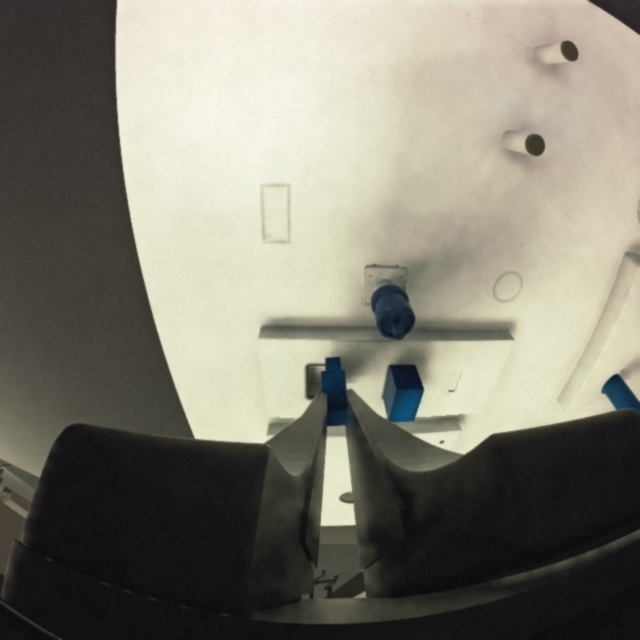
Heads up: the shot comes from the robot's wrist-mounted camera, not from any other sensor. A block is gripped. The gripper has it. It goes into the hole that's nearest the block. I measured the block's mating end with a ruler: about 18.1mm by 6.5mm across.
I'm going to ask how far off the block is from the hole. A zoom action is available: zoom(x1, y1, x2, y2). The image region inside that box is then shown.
zoom(260, 300, 380, 420)
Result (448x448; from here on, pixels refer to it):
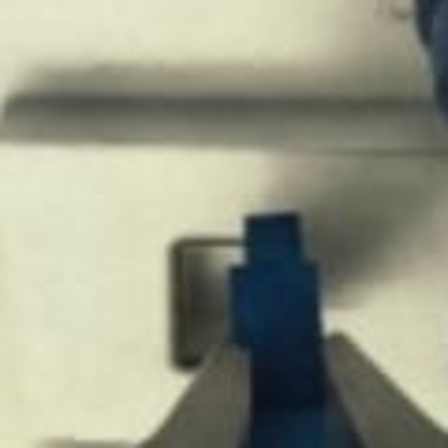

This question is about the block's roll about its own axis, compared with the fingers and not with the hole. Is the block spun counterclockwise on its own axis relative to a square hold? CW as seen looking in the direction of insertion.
yes

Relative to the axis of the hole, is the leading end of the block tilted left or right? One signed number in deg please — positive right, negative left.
1

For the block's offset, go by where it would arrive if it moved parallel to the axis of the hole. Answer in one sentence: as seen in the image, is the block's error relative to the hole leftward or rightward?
Its error is rightward.

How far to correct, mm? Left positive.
7.3 mm

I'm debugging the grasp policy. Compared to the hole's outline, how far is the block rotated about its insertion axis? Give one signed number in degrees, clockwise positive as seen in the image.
-8°

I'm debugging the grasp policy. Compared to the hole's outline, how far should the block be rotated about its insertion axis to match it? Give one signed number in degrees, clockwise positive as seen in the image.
8°

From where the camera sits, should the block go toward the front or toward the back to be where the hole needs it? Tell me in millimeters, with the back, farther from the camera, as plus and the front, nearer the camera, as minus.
+6.3 mm
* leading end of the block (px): (278, 271)
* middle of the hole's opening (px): (217, 309)
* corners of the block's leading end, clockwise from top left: (243, 215), (299, 210), (311, 323), (259, 327)
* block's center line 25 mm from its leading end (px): (285, 434)
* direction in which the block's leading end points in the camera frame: [0.01, -0.54, 0.84]

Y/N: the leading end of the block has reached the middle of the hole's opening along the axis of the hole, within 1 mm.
yes
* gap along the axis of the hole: 0.3 mm
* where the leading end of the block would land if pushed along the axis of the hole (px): (278, 269)
